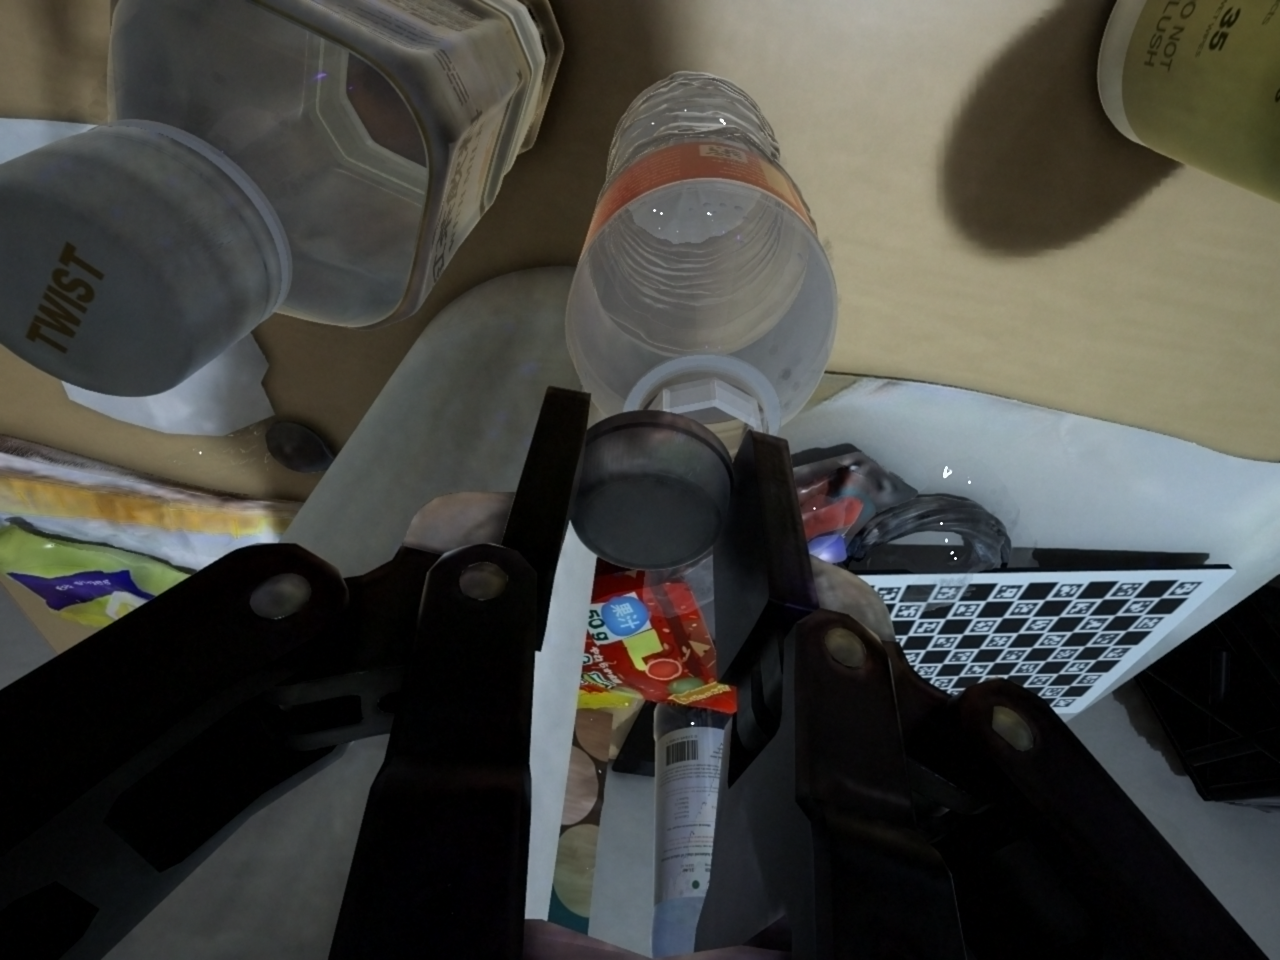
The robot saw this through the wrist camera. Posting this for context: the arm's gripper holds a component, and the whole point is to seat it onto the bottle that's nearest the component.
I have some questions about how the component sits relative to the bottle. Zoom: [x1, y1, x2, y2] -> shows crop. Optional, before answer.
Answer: [410, 230, 860, 680]
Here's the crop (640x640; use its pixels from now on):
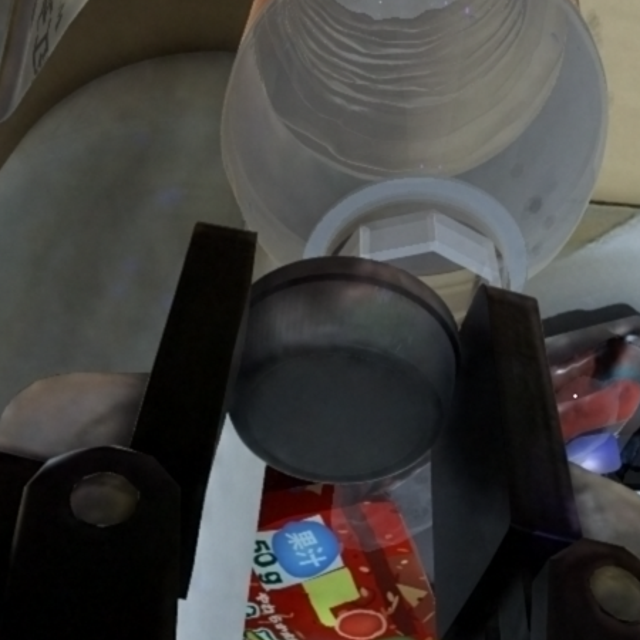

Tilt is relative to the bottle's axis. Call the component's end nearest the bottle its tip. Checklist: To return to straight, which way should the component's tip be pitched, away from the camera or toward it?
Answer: The tip should be pitched 3.2° away from the camera.

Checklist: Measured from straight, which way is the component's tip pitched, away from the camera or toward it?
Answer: The tip is pitched 3.2° toward the camera.

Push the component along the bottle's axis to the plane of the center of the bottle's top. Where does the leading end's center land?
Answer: [343, 317]

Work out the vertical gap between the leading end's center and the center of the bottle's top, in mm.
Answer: 6

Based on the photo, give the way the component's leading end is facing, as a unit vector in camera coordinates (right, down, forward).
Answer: [0.07, -0.70, 0.71]

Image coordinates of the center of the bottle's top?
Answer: [415, 319]

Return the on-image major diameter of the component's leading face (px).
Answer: 235

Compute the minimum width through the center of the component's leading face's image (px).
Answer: 172

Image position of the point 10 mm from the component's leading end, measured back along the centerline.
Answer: [337, 410]

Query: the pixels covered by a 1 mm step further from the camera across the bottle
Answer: 5.9

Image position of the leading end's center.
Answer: [341, 350]

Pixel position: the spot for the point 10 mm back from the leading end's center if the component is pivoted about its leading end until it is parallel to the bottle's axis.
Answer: [338, 407]

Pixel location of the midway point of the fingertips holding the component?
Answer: [347, 317]

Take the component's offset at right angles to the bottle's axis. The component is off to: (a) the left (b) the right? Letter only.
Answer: a

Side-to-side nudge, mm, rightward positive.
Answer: 9 mm
